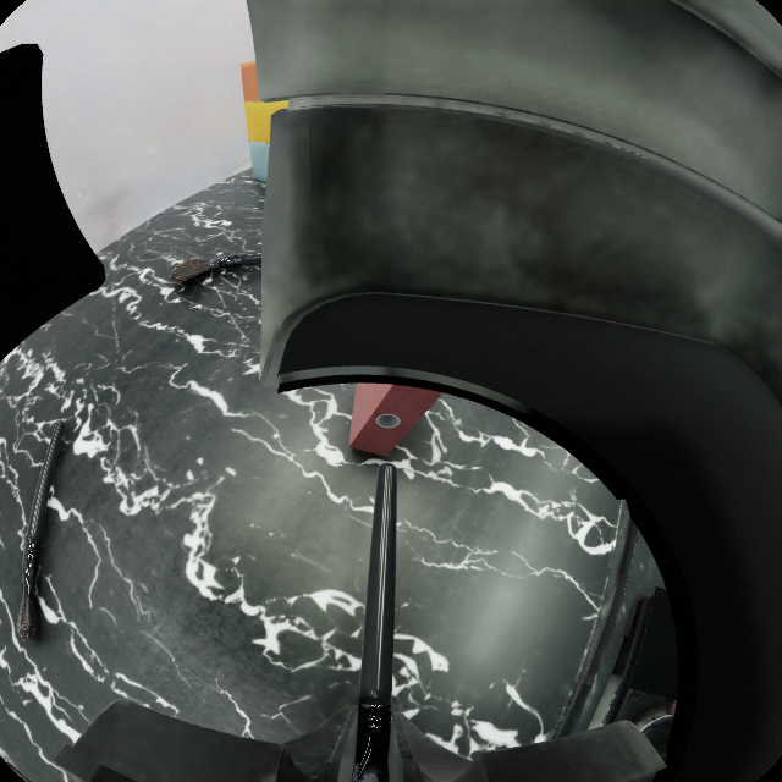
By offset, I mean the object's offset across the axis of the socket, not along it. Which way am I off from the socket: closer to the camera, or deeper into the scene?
Closer to the camera.
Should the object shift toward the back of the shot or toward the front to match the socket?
Toward the back
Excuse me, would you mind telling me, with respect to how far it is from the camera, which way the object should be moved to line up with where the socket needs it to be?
Farther from the camera
